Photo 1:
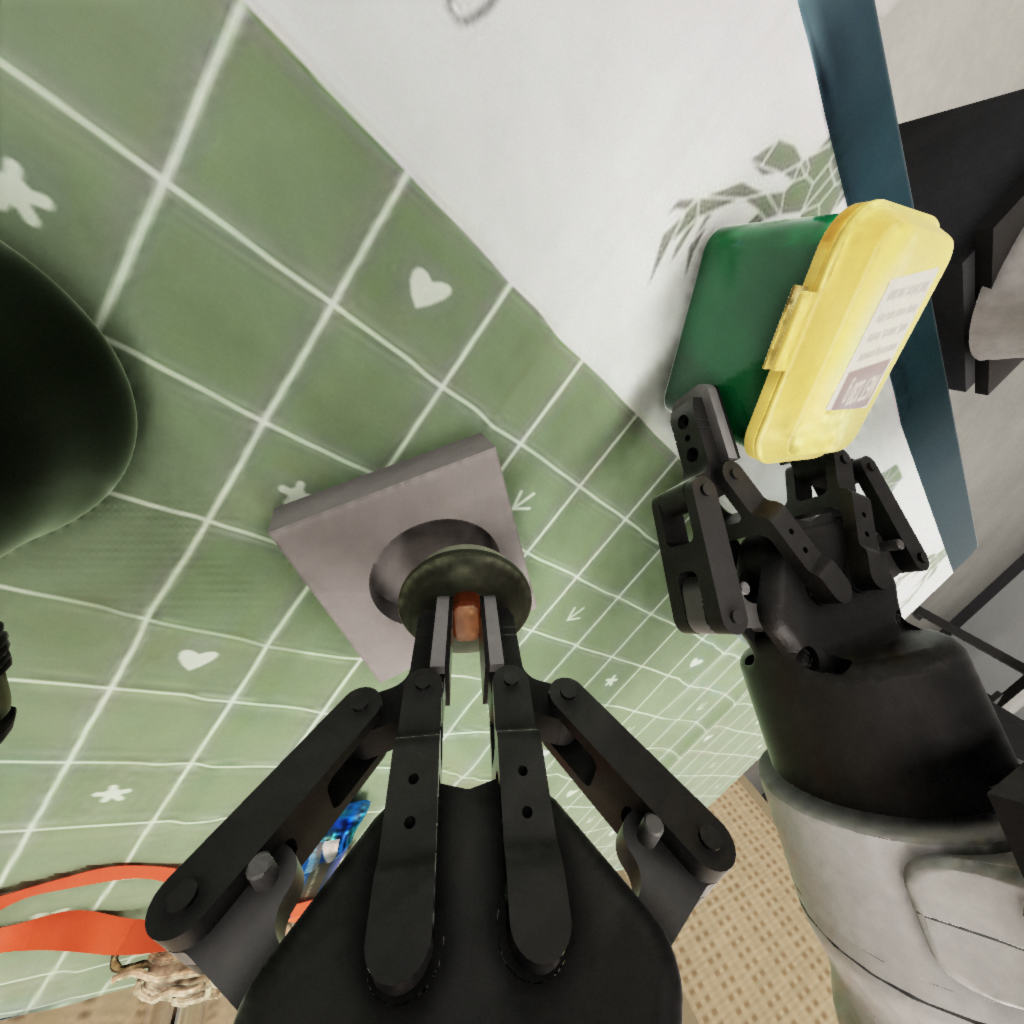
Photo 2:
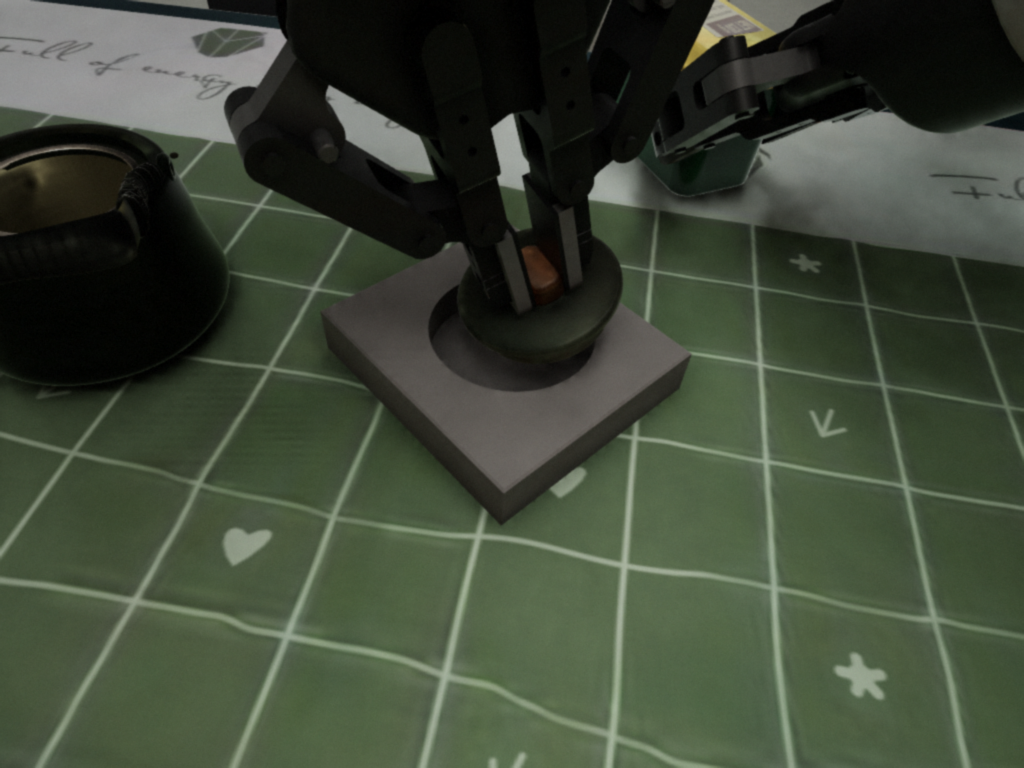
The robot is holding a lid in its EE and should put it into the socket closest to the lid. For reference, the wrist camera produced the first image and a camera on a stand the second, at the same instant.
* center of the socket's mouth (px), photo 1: (439, 576)
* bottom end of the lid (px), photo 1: (466, 586)
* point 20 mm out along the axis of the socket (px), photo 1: (449, 604)
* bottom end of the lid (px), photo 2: (544, 310)
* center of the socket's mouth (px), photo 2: (512, 327)
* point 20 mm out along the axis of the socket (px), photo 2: (515, 286)
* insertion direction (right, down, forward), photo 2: [-0.05, 0.65, 0.76]
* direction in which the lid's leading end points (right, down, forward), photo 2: [0.20, 0.55, 0.81]
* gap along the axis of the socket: 7.6 mm
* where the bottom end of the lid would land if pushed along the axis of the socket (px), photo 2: (542, 324)
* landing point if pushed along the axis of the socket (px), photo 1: (461, 576)
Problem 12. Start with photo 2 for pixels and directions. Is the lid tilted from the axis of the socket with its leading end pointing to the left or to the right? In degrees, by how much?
right, 14 degrees
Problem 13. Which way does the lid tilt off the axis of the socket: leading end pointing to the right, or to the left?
right
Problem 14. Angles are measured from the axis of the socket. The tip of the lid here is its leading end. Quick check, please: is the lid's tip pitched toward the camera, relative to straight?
No
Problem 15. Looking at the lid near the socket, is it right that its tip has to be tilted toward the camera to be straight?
Yes
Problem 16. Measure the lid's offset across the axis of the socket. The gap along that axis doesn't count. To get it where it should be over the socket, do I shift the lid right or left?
left
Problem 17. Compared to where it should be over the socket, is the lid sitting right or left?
right
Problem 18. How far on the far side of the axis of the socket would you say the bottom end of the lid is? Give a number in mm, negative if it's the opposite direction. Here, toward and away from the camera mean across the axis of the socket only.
+3.0
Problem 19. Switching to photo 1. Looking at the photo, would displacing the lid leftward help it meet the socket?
Yes
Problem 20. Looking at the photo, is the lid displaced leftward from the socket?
No
